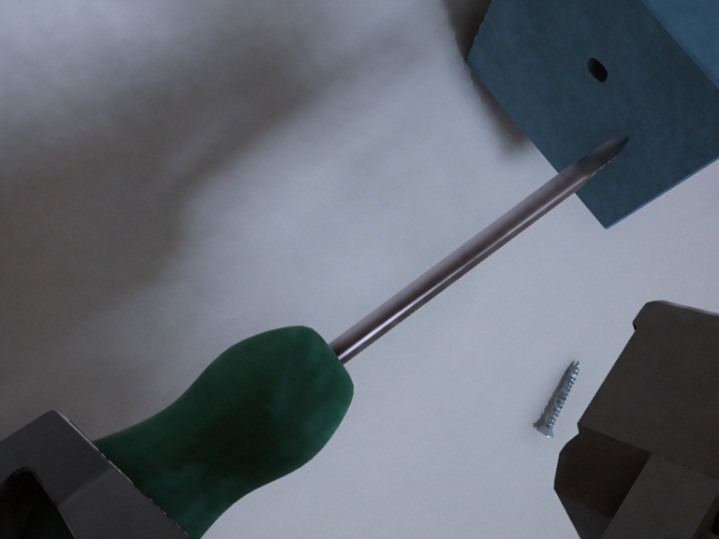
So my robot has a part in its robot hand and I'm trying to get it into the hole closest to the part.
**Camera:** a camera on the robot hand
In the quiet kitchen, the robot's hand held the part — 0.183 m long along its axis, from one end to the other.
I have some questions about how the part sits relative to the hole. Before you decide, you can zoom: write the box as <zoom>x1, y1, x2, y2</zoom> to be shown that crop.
<zoom>419, 0, 719, 300</zoom>
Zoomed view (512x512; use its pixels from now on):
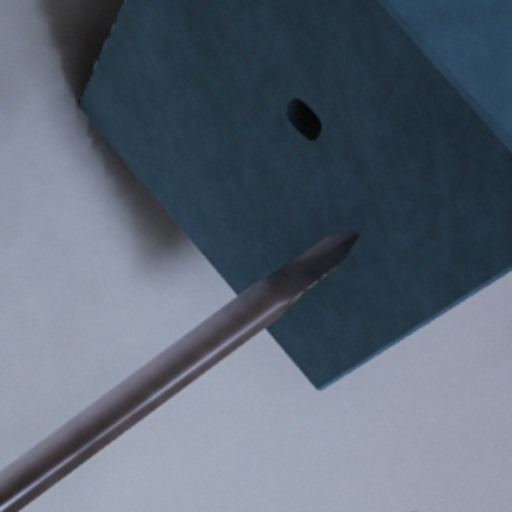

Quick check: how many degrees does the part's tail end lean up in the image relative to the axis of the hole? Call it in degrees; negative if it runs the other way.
1

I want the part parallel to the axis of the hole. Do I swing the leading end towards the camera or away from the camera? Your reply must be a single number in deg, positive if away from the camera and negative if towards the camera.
2

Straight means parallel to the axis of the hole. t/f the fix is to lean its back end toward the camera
true

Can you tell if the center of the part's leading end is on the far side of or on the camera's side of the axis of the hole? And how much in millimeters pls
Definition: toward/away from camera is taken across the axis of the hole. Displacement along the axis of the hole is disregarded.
2 mm to the camera's side

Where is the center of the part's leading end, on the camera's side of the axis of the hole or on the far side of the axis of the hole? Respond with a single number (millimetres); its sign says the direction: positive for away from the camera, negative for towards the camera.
-2

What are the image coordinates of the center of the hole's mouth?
[303, 119]

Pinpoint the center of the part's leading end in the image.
[356, 234]

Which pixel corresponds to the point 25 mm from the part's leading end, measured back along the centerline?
[195, 353]

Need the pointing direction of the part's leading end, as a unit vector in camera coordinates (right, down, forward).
[0.80, -0.58, 0.14]

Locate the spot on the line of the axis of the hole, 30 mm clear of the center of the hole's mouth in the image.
[118, 260]

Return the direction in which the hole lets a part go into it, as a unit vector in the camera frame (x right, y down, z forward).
[0.78, -0.60, 0.17]

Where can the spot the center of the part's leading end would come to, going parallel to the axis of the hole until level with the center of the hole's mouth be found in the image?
[387, 209]

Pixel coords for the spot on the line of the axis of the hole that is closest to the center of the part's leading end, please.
[272, 143]
